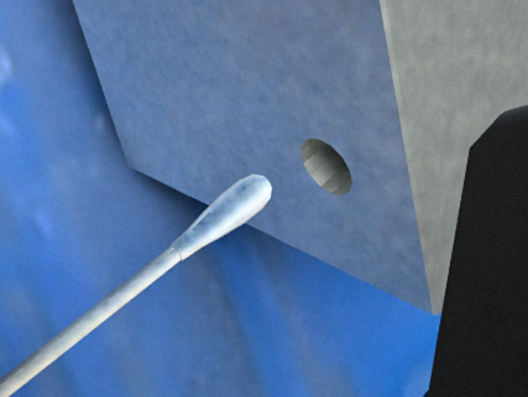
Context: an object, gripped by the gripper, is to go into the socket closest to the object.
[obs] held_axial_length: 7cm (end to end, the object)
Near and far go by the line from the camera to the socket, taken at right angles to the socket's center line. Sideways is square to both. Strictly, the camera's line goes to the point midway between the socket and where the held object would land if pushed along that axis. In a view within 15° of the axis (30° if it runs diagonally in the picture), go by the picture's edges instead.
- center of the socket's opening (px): [325, 166]
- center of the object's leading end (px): [266, 181]
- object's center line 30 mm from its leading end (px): [71, 335]
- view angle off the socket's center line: 57.2°
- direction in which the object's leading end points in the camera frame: [0.73, -0.49, 0.47]
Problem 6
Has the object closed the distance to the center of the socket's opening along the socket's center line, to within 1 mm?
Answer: no
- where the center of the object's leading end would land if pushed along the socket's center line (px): [326, 134]
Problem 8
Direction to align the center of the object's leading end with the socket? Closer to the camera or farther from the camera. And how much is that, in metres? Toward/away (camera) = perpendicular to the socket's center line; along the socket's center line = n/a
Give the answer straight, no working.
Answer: farther, 0.0049 m
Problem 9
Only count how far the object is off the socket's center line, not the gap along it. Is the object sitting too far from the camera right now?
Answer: No
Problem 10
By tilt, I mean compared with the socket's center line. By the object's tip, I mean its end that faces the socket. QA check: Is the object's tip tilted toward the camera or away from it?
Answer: The tip is tilted 4.1° toward the camera.
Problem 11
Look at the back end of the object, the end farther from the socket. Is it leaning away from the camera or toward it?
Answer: Away
